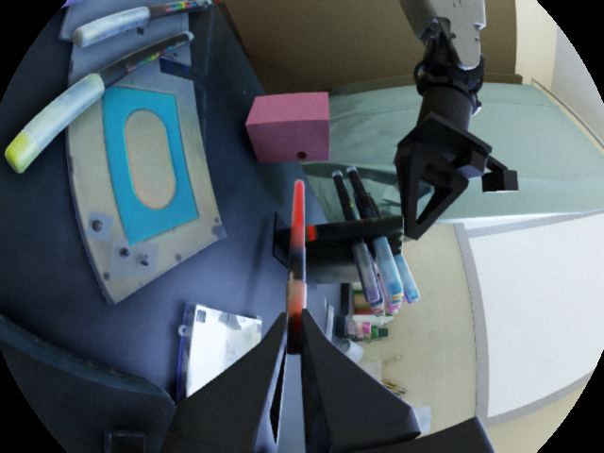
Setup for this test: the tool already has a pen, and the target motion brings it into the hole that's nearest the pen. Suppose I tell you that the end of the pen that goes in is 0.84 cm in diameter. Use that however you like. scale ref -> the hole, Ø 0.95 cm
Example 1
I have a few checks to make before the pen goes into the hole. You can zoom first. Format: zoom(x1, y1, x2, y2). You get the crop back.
zoom(260, 120, 360, 220)
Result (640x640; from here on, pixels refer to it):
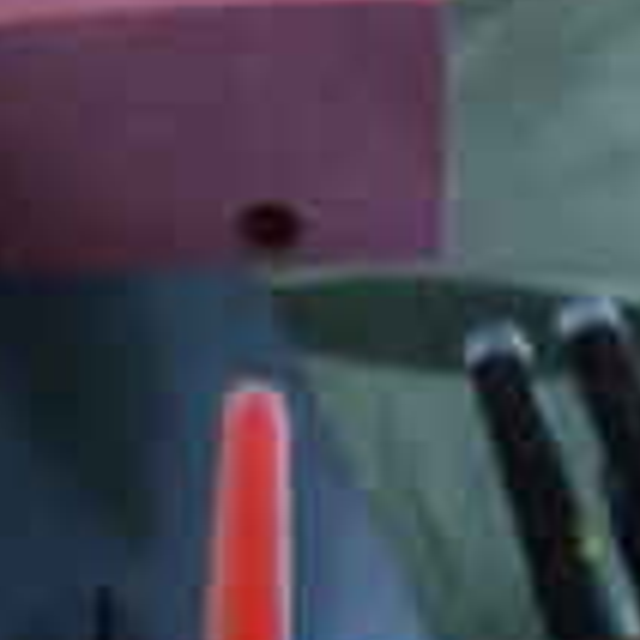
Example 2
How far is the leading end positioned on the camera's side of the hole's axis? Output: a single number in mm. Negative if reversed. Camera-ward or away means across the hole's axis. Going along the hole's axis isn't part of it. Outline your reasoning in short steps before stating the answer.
Leading end at [254, 398], hole at [269, 227]
Gap along the axis ≈ 32.5 mm
Pushed straight in, it lands at [267, 218]
Its miss has a component of 9.0 px closer to the camera
Scale that way ≈ 4.89 px/mm
Offset = 9.0 / 4.89 = 1.8 mm
=> 1.8
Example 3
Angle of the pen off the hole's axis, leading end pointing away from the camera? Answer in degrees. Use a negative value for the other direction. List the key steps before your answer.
If it were straight, the pen would be seen about 52° from end-on
It's seen about 38° from end-on
Its rear end leans 52 - 38 = 14° closer to the camera, so its leading end points farther from the camera
=> 14
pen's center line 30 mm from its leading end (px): [249, 563]
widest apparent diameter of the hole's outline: 67 px
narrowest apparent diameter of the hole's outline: 45 px
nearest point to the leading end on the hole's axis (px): [256, 407]
